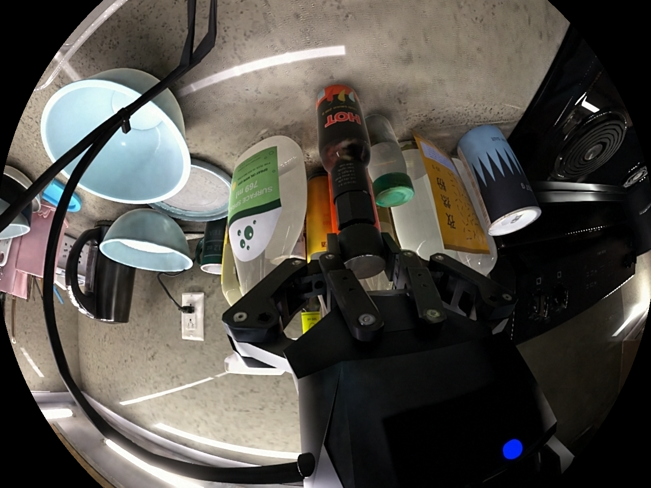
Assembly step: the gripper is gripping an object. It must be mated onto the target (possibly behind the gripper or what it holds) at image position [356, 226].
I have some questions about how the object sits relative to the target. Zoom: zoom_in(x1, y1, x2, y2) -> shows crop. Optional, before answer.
zoom_in(310, 190, 410, 290)
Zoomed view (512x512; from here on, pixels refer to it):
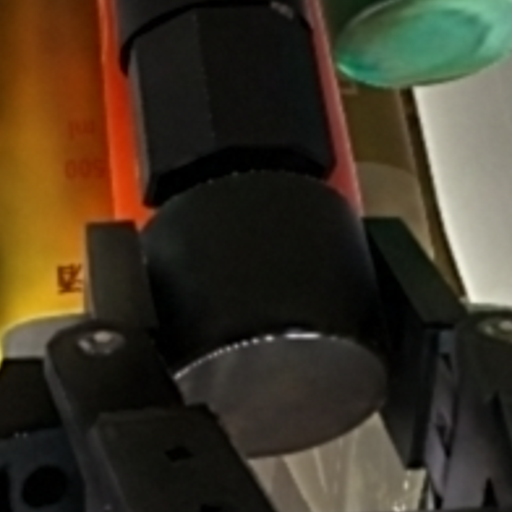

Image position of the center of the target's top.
x=237, y=185

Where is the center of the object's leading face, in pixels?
x=246, y=250

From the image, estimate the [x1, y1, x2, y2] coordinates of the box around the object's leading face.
[129, 169, 362, 319]

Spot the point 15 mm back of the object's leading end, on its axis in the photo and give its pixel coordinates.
x=262, y=336

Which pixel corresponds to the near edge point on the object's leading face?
x=234, y=172

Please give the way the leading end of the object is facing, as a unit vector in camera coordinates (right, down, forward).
[-0.06, -0.79, 0.61]

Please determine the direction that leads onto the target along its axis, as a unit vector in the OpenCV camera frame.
[-0.08, -0.94, 0.33]

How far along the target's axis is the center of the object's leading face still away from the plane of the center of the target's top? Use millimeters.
8.7 mm

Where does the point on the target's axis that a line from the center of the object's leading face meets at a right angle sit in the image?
x=245, y=241

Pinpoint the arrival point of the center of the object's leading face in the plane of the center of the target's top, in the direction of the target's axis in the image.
x=238, y=195

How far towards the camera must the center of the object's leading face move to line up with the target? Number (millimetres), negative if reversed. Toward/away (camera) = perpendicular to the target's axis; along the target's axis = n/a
3.8

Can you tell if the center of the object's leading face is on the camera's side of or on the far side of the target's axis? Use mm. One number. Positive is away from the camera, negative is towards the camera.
3.8

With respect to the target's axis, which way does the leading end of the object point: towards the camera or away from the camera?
Away

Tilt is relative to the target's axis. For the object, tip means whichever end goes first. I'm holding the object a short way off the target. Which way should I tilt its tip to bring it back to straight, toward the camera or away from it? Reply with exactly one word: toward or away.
toward
